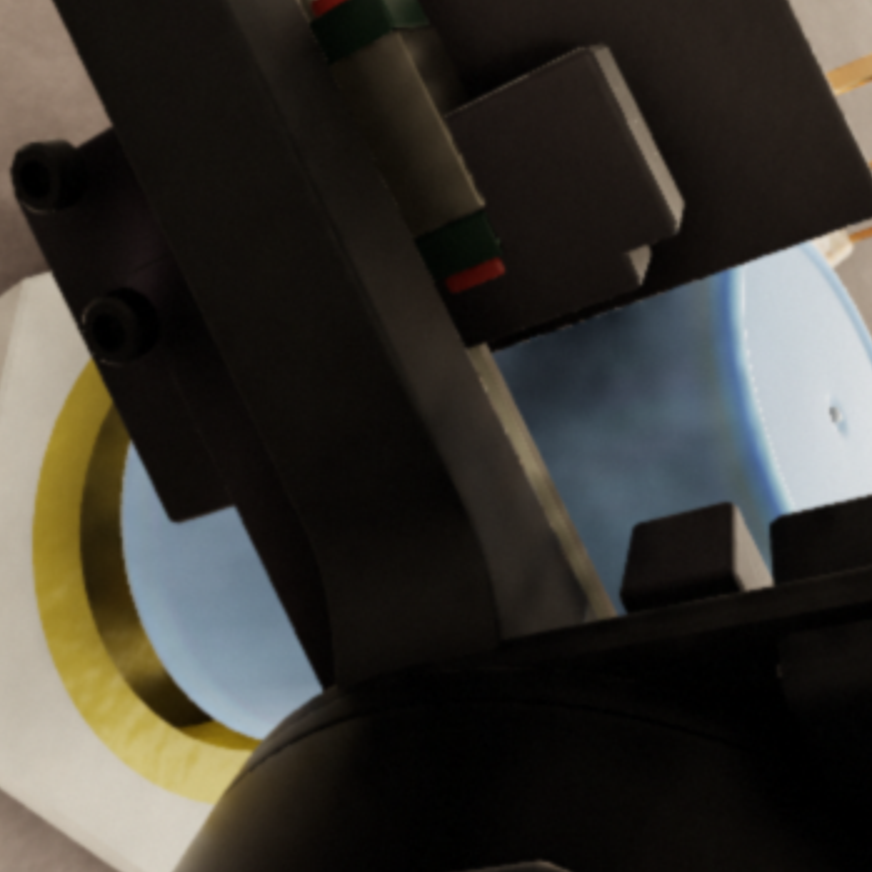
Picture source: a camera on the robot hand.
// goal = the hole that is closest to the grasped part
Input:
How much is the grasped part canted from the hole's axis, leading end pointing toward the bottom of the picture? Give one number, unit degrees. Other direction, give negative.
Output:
1

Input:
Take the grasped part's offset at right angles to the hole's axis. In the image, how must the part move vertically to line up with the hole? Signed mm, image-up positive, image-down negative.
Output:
-0.9 mm

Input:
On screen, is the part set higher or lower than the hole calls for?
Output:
higher

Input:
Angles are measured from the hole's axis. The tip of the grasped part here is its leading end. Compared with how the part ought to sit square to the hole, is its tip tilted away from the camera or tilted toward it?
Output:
Toward it

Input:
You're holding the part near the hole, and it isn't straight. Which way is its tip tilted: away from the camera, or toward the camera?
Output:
toward
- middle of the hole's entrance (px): [279, 506]
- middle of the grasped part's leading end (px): [302, 499]
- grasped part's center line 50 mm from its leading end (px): [492, 469]
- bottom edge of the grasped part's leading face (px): [322, 735]
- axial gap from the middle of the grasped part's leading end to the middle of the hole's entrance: 8.7 mm
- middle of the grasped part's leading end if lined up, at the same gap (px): [302, 504]
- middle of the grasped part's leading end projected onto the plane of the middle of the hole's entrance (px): [279, 502]
